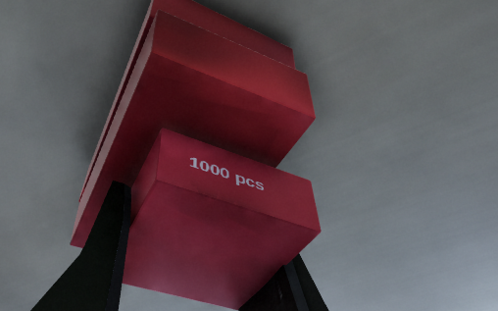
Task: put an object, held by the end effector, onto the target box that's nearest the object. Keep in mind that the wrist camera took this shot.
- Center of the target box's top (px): (175, 191)
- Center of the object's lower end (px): (205, 205)
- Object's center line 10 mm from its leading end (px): (204, 235)
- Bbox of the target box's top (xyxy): [68, 48, 317, 276]
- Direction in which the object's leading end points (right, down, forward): [-0.01, -0.74, 0.67]
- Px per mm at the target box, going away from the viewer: 2.6
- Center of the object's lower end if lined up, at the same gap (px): (174, 195)
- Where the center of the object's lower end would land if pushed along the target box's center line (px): (205, 201)
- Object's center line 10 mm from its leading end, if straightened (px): (205, 235)

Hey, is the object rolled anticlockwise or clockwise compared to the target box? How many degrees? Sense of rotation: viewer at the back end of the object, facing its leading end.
0.2° anticlockwise

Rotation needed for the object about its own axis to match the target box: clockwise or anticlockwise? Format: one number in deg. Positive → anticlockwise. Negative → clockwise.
-0.2

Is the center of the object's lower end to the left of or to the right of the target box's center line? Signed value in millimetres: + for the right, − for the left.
8.0

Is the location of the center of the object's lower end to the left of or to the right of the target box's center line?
Right

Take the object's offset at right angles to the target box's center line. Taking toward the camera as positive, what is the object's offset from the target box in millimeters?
-3.5 mm
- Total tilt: 0.4°
